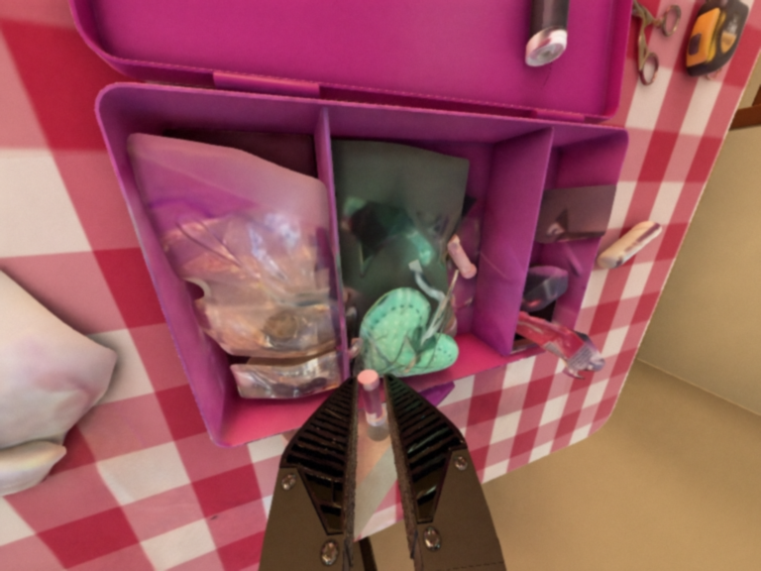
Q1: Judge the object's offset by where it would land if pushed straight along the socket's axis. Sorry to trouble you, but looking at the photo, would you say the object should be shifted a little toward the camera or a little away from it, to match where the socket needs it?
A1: away
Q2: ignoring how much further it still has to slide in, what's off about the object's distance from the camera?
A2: it's too close
